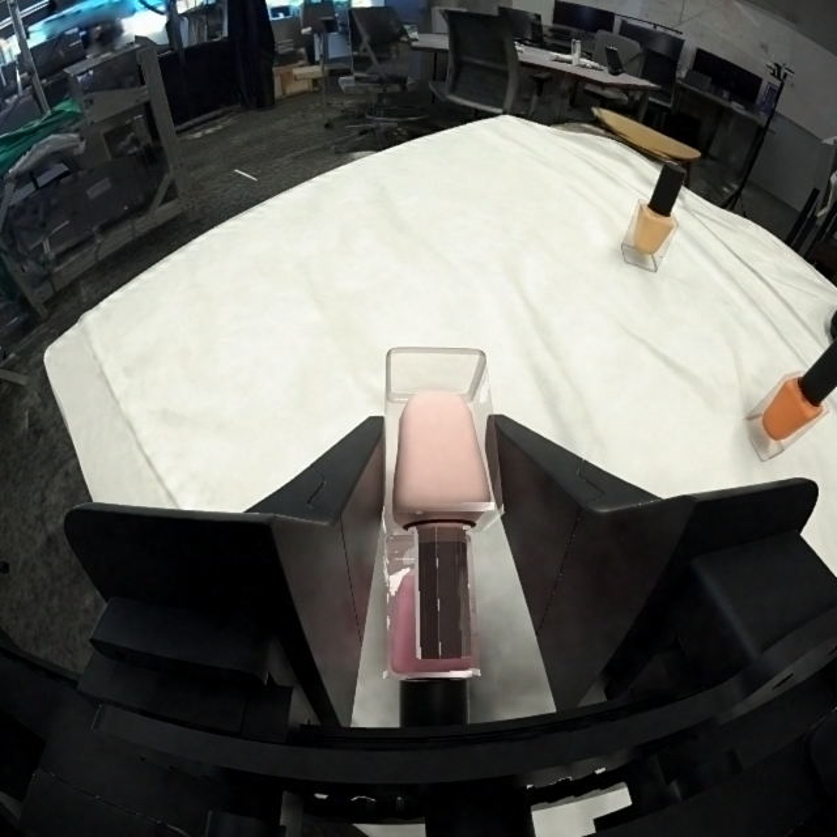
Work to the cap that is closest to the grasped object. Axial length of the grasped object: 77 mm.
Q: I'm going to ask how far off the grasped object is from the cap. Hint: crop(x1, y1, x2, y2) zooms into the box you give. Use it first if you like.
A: crop(300, 470, 560, 730)
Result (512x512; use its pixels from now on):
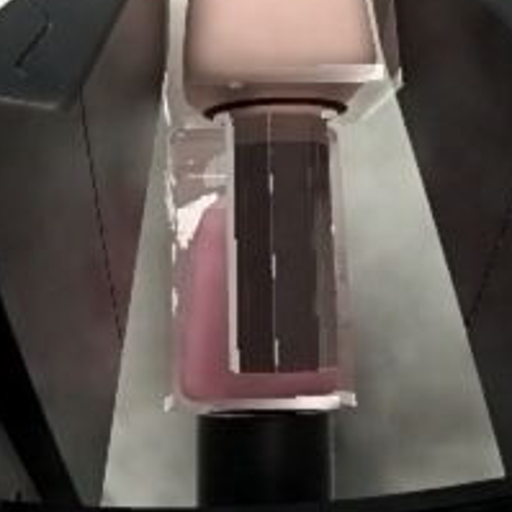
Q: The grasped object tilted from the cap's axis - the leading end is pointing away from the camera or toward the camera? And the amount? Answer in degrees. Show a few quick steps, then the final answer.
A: If it were straight, the grasped object would be seen about 90° from end-on
It's seen about 83° from end-on
Its back end leans 90 - 83 = 7° toward the camera, so its leading end points away from the camera
Final answer: 7° away
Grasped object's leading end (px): (283, 368)
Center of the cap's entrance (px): (263, 411)
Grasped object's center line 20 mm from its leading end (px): (279, 207)
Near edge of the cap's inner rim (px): (262, 414)
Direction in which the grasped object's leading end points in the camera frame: [0.02, 0.90, -0.44]
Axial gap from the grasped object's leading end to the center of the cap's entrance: 5.6 mm
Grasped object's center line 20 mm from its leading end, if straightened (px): (280, 210)
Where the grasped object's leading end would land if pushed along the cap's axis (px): (284, 413)
